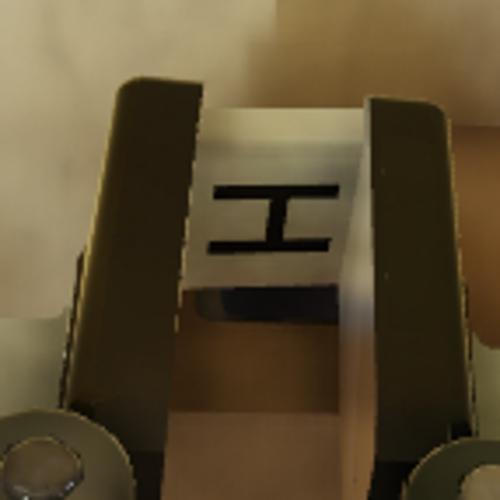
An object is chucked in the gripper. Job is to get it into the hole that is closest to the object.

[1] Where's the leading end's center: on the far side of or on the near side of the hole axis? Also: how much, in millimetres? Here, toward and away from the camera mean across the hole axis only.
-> 0.8 mm to the near side
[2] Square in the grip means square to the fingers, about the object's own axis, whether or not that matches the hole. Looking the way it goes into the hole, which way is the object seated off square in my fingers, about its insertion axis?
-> Counterclockwise
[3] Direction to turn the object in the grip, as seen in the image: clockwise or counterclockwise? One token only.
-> clockwise
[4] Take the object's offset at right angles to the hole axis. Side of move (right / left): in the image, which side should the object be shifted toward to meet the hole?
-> Right
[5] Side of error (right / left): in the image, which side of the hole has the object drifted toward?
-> Left
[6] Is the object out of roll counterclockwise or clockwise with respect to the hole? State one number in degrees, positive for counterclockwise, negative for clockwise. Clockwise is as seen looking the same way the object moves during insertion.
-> 4
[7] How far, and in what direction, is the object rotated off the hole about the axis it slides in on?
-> 4 degrees counterclockwise
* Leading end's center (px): (258, 272)
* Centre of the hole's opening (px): (329, 294)
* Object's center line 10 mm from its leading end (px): (268, 198)
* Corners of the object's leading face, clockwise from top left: (155, 256), (354, 251), (361, 289), (157, 295)
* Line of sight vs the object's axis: 42°
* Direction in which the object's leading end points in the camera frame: [-0.15, 0.79, 0.60]
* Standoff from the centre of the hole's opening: 2.4 mm
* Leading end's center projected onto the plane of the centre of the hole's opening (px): (256, 289)
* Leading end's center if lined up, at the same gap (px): (332, 277)
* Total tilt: 1°
